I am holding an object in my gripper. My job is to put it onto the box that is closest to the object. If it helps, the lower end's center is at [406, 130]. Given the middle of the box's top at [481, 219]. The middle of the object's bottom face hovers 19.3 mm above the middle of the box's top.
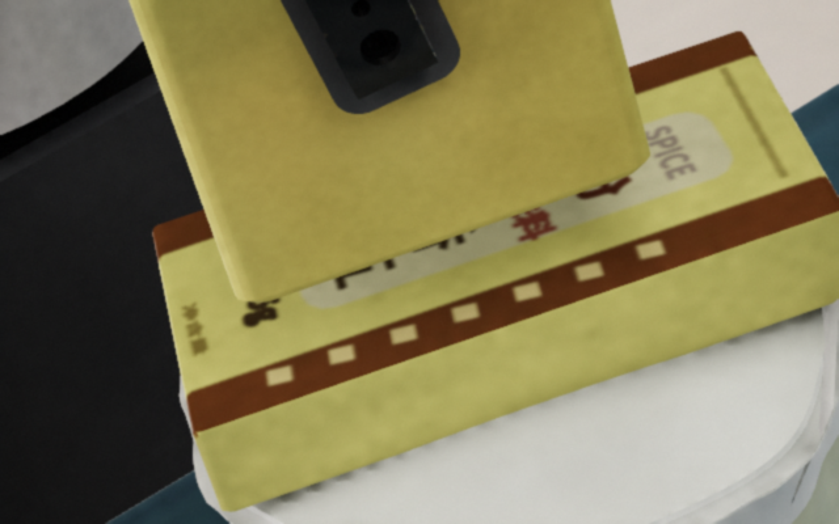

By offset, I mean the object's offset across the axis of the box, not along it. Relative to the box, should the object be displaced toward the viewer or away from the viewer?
Toward the viewer
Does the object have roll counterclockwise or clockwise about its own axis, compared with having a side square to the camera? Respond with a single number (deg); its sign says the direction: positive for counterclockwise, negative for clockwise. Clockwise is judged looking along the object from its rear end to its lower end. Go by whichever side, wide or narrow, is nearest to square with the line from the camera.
2
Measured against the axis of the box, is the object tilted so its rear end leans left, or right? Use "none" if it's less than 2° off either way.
none
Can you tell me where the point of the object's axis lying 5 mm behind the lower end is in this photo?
[399, 109]
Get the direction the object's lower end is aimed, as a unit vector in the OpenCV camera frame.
[0.25, 0.74, 0.63]
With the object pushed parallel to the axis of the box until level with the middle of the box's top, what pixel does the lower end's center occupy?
[432, 211]
